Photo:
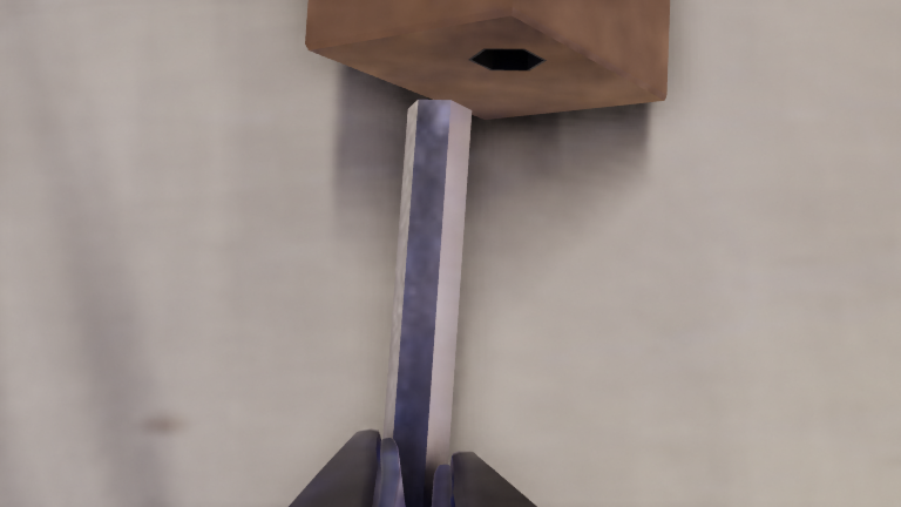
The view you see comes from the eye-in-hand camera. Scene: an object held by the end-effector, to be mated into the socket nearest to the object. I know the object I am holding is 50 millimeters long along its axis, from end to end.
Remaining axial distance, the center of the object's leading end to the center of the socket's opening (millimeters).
5.7 mm
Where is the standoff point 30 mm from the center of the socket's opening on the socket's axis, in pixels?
[489, 399]
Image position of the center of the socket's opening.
[507, 60]
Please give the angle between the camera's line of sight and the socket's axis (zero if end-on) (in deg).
74 degrees
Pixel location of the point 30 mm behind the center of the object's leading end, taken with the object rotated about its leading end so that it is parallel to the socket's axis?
[419, 466]
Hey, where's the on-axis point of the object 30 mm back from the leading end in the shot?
[413, 467]
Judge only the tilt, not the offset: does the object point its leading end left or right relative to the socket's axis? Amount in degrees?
Right, 1 degree
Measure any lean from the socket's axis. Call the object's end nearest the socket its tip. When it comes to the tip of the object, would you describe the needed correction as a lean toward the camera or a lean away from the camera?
Toward
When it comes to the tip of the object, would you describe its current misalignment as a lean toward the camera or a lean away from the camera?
Away
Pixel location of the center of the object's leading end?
[439, 109]
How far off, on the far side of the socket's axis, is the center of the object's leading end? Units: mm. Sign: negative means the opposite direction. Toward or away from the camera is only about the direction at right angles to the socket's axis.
-3.7
